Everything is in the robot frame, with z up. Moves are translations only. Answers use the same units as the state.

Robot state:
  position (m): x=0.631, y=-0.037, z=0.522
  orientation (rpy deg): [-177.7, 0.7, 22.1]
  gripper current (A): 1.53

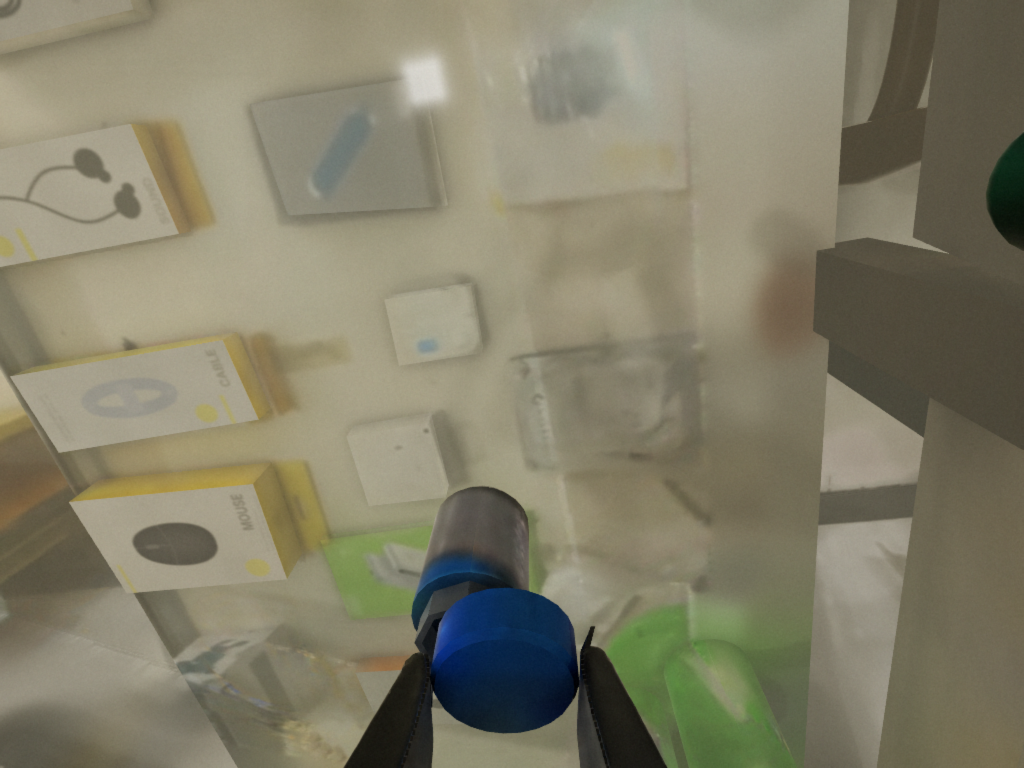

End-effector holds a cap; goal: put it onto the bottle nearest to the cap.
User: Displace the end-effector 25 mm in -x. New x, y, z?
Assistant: x=0.606, y=-0.037, z=0.522
